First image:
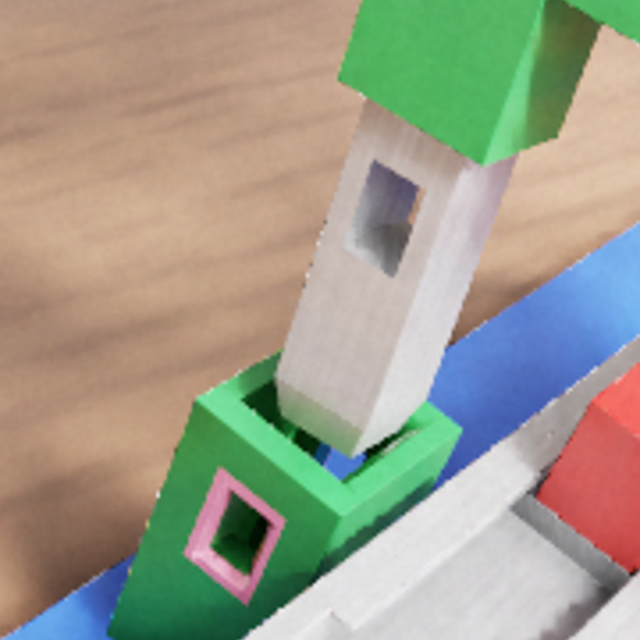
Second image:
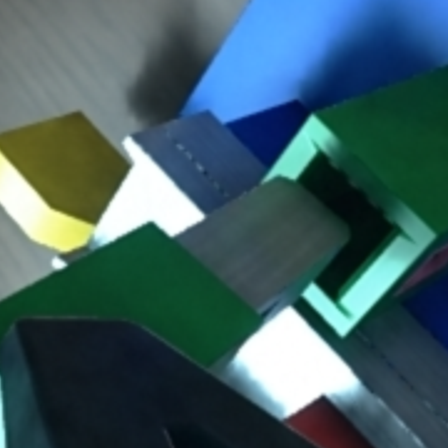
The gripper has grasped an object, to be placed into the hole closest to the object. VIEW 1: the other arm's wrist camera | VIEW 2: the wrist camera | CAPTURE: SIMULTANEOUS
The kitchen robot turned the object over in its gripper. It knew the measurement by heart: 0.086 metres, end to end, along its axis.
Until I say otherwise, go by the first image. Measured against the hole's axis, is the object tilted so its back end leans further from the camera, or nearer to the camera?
further
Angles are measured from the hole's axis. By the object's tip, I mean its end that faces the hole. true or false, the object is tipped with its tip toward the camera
true
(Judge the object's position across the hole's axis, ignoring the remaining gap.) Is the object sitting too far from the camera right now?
No
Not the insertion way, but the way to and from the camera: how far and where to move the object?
3.3 mm farther from the camera
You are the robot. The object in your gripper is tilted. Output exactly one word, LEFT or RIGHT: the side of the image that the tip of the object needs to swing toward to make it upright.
LEFT
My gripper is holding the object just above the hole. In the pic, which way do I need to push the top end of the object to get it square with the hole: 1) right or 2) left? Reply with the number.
1
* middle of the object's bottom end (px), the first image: (339, 424)
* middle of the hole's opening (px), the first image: (335, 413)
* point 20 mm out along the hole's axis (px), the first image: (384, 306)
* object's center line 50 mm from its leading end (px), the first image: (461, 80)
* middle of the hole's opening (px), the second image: (327, 228)
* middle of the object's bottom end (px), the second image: (301, 228)
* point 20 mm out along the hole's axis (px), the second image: (252, 265)
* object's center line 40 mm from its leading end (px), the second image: (186, 310)
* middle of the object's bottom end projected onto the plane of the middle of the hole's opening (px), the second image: (307, 225)
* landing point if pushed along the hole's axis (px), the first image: (335, 433)
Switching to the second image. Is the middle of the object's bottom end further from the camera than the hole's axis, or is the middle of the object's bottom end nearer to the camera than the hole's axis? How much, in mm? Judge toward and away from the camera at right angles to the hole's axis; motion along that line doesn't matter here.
further, 3.0 mm
